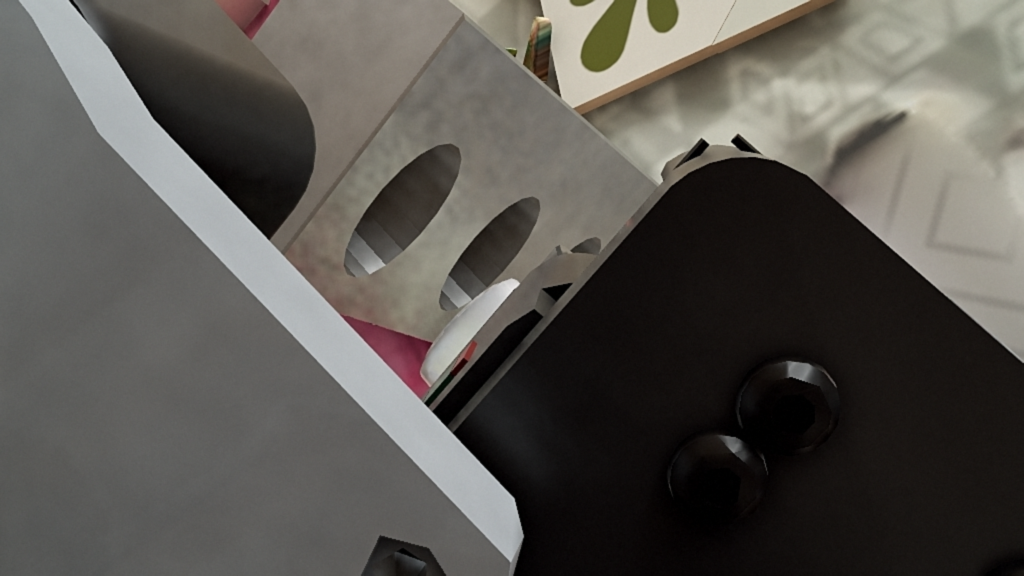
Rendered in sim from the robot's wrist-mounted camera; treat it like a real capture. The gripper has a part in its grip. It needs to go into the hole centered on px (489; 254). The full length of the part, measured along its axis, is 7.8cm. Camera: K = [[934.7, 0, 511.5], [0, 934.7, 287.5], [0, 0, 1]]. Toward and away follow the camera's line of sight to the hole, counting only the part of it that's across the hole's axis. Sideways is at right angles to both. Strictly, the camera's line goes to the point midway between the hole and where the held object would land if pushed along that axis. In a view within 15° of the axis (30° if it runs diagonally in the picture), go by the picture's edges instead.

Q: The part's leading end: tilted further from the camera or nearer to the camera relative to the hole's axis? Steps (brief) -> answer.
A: If it were straight, the part would be seen about 58° from end-on
It's seen about 68° from end-on
Its rear end leans 68 - 58 = 10° further from the camera, so its leading end points nearer to the camera
So: nearer
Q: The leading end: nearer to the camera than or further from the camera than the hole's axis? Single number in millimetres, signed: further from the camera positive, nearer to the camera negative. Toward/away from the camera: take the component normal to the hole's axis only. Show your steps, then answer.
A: Leading end at [464, 323], hole at [489, 254]
Gap along the axis ≈ 3.3 mm
Pushed straight in, it lands at [453, 312]
Its miss has a component of 16.5 px further from the camera
Scale that way ≈ 2.99 px/mm
Offset = 16.5 / 2.99 = 5.5 mm
So: +5.5
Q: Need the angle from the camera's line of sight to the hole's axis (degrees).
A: 56°
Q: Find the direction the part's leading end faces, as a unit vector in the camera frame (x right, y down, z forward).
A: [-0.63, -0.68, 0.37]
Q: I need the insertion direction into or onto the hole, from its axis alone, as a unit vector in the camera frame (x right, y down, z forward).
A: [-0.60, -0.61, 0.52]
